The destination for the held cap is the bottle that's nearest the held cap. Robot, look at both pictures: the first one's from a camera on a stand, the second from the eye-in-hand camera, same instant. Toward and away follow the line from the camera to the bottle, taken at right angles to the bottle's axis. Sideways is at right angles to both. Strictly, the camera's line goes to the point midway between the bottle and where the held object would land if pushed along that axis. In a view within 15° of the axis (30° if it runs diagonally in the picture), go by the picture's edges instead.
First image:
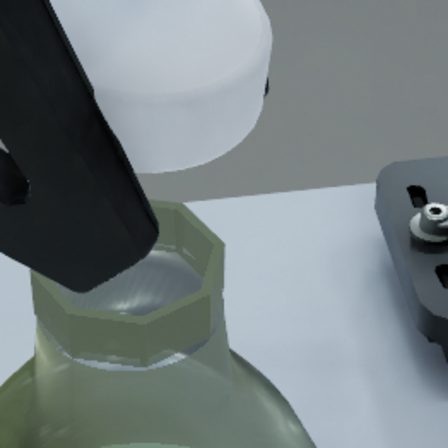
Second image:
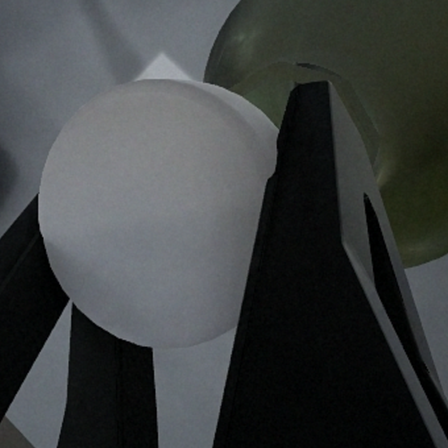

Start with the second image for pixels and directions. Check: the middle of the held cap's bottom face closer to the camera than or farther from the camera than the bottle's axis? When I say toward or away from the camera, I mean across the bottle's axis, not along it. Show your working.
The second image: leading end at (188, 205), bottle at (280, 154)
The first image: leading end at (137, 96), bottle at (128, 256)
Let g be the gap along the axis, d the offset away from the second image's camera, and s the offset downward in the second image
s ≈ -0.3 mm
In the second image it looks 13.2 mm out along the axis: 0.3 g + 0.96 d = 13.2
In the first image it looks 20.0 mm out along the axis: 0.75 g + 0.64 d + 0.15 s = 20.0
Solving: g = 20.4 mm, d = 7.4 mm
Answer: Farther
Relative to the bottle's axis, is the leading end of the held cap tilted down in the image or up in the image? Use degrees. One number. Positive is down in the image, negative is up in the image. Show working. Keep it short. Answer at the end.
Leading end at (188, 205)
10 mm back along its center line: (154, 214)
If it were straight, that would be at (157, 223)
The difference has a component of 8.9 px up in the image
At about 8.64 px/mm, that's 8.9 / 8.64 = 1.0 mm
Its back end leans asin(1.0 / 10) = 6° that way, so its leading end points down in the image
Answer: 6
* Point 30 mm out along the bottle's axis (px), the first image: (119, 65)
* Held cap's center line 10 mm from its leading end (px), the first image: (142, 29)
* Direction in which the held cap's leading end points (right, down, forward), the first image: [-0.03, 0.65, 0.76]
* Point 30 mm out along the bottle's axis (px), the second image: (212, 194)
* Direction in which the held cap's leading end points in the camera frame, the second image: [0.42, -0.05, 0.91]
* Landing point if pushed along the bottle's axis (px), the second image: (236, 177)
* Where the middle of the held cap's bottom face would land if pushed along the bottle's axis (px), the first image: (141, 220)
